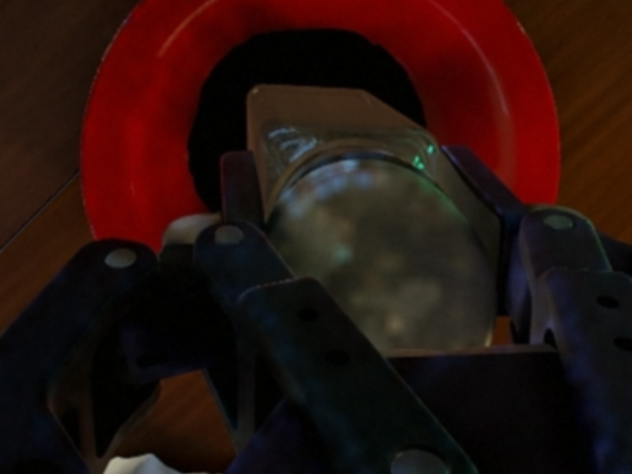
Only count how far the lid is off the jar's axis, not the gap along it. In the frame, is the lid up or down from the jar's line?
It's down from the line in the frame.
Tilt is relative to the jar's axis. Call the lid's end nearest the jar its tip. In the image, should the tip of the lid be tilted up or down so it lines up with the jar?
up
